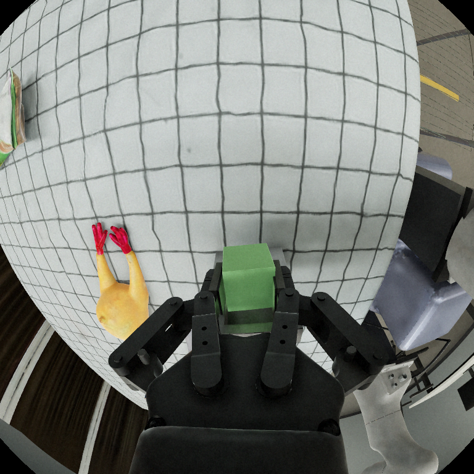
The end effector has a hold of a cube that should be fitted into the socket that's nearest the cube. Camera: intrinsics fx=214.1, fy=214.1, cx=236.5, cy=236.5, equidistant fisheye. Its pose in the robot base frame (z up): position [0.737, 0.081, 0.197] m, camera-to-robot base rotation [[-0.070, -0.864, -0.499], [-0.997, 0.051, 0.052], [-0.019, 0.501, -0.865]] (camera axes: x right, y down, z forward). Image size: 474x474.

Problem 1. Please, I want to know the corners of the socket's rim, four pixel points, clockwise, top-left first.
(226, 288), (270, 285), (275, 321), (224, 324)

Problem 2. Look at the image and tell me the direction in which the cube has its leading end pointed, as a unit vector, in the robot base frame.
[-0.99, -0.02, 0.10]

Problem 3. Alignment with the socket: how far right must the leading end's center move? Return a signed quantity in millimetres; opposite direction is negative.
-1

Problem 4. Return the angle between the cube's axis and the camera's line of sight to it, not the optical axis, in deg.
50.3

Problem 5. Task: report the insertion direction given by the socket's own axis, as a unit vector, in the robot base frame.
[-1.00, -0.03, 0.00]

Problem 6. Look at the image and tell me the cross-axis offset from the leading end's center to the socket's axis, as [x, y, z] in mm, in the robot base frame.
[0.0, 0.7, 4.5]

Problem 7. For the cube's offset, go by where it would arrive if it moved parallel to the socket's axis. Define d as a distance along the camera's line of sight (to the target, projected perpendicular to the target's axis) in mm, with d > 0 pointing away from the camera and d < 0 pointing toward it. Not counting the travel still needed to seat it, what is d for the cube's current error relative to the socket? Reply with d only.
4

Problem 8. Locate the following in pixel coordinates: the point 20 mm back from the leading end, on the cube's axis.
(247, 273)

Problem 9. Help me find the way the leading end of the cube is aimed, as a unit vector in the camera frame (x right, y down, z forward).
[0.08, 0.91, 0.41]

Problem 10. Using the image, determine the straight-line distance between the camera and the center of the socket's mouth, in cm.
17.5 cm

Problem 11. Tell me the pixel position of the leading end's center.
(249, 294)

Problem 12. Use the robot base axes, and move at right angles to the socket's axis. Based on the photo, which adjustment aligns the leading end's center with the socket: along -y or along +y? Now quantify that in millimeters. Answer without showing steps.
1 mm +y

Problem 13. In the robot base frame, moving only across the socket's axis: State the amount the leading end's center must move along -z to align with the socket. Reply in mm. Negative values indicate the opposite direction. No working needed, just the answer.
-4

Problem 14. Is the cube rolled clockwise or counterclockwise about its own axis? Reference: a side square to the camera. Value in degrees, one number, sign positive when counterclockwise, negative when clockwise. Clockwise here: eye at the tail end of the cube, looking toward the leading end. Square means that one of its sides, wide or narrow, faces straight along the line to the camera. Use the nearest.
2.5

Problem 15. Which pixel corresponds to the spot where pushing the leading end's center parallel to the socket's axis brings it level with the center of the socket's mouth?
(249, 299)

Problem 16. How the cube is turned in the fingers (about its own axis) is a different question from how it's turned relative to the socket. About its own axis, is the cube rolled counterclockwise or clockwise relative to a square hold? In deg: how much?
5.5° counterclockwise

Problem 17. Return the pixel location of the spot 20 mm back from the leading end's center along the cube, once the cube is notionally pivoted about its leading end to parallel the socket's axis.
(247, 275)

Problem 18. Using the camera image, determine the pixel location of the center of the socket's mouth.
(249, 303)

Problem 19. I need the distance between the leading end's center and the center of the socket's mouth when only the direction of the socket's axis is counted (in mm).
7

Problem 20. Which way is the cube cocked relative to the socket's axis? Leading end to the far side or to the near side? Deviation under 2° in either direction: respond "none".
Near side

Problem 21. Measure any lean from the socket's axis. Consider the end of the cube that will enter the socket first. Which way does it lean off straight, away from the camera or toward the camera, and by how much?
Toward the camera, 5.7°
